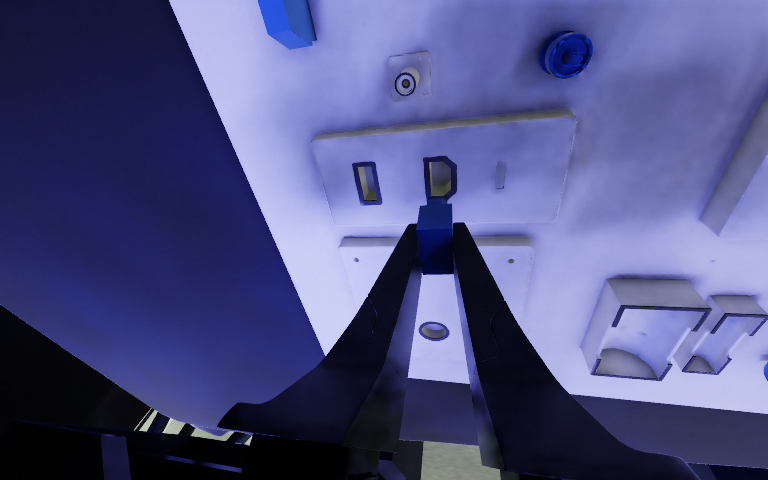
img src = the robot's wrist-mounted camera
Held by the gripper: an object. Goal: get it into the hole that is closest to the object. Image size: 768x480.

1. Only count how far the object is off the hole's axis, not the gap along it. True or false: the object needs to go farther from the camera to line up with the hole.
False
